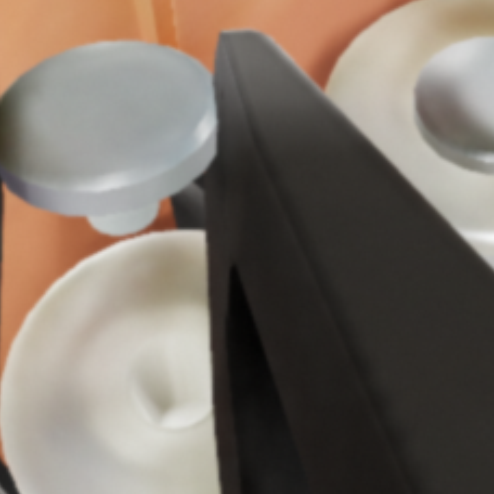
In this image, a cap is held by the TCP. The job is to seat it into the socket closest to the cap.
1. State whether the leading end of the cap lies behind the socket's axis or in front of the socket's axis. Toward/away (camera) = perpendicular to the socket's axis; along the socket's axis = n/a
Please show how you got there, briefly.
Lower end at (123,209), socket at (173,382)
Gap along the axis ≈ 26.4 mm
Pushed straight in, it lands at (165,365)
Its miss has a component of 17.9 px away from the viewer
Scale that way ≈ 10.23 px/mm
Offset = 17.9 / 10.23 = 1.7 mm
So: Behind

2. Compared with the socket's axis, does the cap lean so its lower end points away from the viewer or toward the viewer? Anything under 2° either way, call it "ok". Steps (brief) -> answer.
Lower end at (123,209)
10 mm back along its center line: (100,100)
If it were straight, that would be at (100,126)
The difference has a component of 27.8 px away from the viewer
At about 11.97 px/mm, that's 27.8 / 11.97 = 2.3 mm
Its top leans asin(2.3 / 10) = 13° that way, so its lower end points toward the viewer
So: Toward

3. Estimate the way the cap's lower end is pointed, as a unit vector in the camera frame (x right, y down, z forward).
[0.16, 0.75, 0.65]

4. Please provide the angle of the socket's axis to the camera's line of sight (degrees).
25
